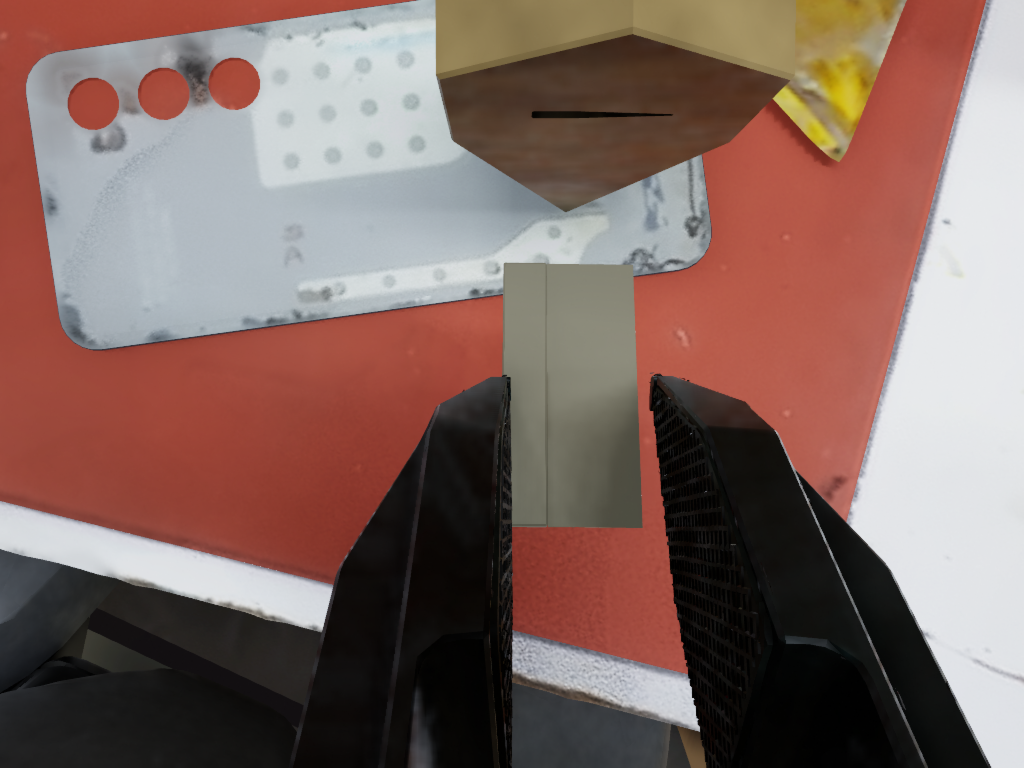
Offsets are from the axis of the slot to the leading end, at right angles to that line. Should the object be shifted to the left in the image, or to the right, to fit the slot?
It should be shifted to the right.

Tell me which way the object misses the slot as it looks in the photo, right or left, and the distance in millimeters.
Left, 5.1 millimeters

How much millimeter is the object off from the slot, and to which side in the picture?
5.1 mm to the left

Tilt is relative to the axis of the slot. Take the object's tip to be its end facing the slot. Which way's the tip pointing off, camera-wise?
Away from the camera.
